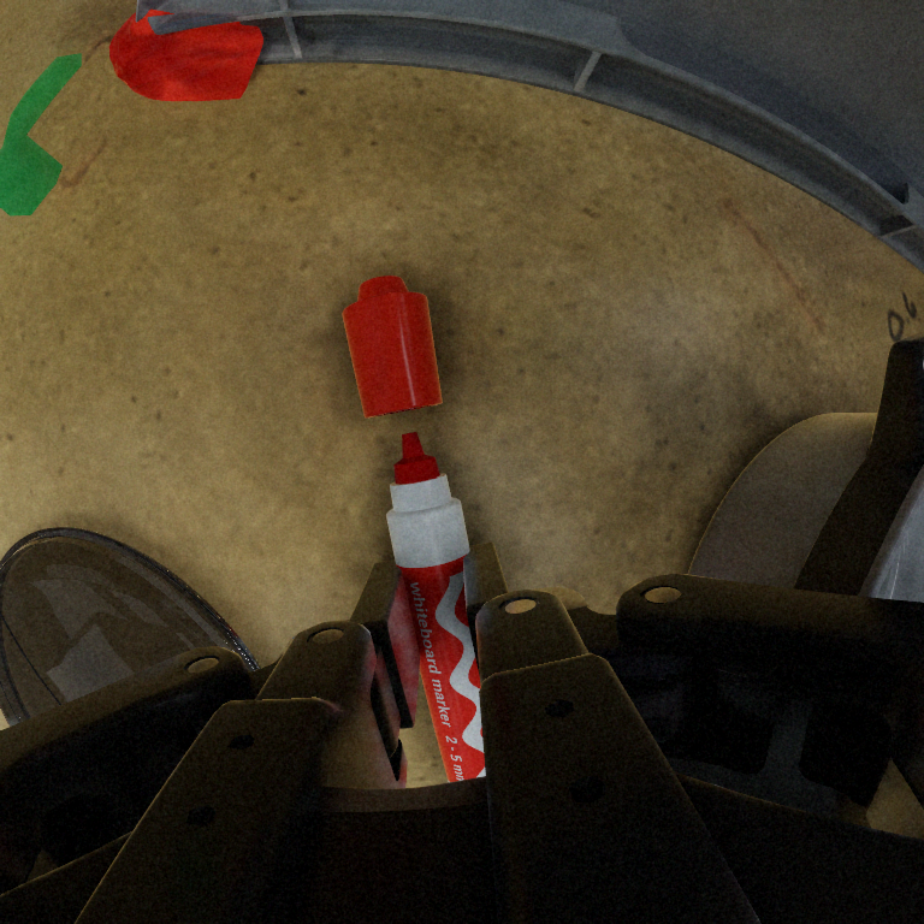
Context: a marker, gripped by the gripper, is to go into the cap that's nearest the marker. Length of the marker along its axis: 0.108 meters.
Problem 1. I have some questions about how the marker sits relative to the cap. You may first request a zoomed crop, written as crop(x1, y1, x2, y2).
crop(280, 360, 520, 600)
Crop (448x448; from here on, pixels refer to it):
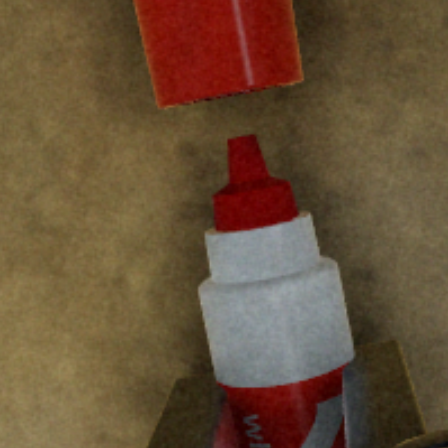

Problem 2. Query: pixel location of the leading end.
(241, 136)

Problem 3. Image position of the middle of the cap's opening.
(230, 94)

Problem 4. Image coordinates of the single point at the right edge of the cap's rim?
(290, 83)

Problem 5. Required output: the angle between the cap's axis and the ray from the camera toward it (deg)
89°

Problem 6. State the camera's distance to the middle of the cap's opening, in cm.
9.6 cm

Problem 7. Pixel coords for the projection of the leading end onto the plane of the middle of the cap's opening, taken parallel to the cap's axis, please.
(233, 94)

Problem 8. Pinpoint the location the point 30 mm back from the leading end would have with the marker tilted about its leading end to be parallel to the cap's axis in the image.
(292, 385)

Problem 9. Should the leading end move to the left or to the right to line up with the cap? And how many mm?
Left, 0.3 mm
